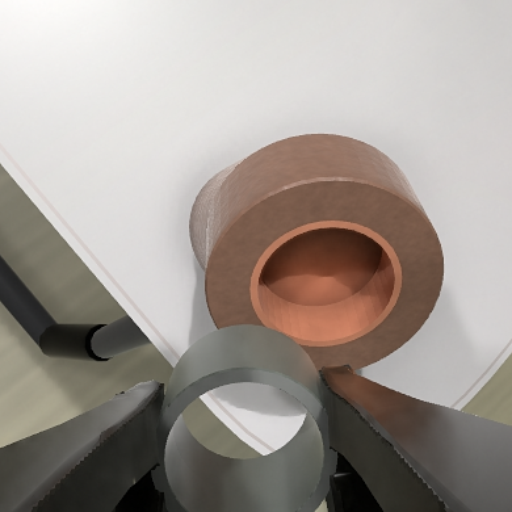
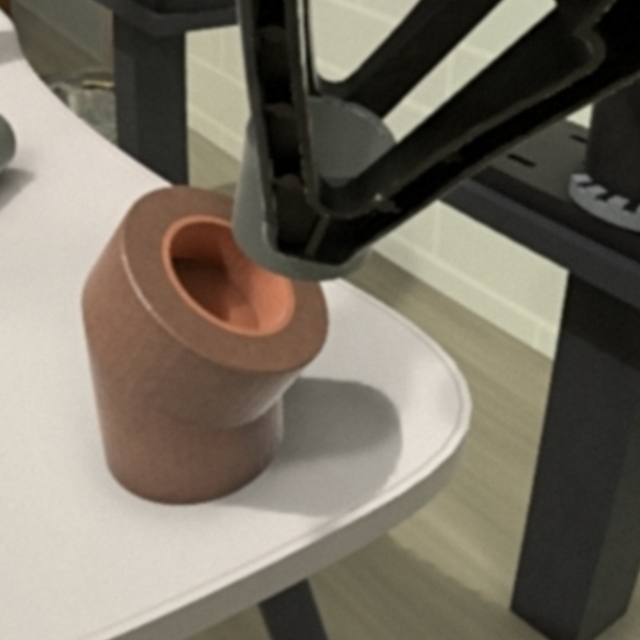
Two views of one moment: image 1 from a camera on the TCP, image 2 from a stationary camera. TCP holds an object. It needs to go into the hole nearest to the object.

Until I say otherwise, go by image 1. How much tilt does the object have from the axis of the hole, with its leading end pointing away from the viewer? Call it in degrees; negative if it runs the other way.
23

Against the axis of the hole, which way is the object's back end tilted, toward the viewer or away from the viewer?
Toward

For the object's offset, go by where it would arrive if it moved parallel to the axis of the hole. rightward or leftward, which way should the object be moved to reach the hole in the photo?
rightward

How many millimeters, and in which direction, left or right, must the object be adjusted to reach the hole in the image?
18.1 mm, right

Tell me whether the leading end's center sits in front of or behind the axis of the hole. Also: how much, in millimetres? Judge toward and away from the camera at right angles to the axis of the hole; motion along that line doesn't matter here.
In front, 2.9 mm

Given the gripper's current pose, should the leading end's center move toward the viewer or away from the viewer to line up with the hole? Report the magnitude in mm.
Away, 2.9 mm
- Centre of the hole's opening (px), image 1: [326, 287]
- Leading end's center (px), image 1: [245, 398]
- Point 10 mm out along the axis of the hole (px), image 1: [333, 315]
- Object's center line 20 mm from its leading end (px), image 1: [245, 452]
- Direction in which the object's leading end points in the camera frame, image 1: [-0.10, -0.16, 0.98]
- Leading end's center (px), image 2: [302, 232]
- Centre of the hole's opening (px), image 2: [230, 273]
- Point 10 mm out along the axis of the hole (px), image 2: [252, 244]
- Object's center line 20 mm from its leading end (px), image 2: [321, 144]
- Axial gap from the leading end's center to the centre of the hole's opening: 32.3 mm
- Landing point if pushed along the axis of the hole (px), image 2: [219, 333]
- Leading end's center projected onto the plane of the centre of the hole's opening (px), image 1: [240, 288]

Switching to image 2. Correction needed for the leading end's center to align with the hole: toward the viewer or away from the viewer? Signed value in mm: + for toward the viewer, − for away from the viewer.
-17.3

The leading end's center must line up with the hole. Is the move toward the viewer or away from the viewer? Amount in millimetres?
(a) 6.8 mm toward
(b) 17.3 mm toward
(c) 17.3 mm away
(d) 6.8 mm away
c
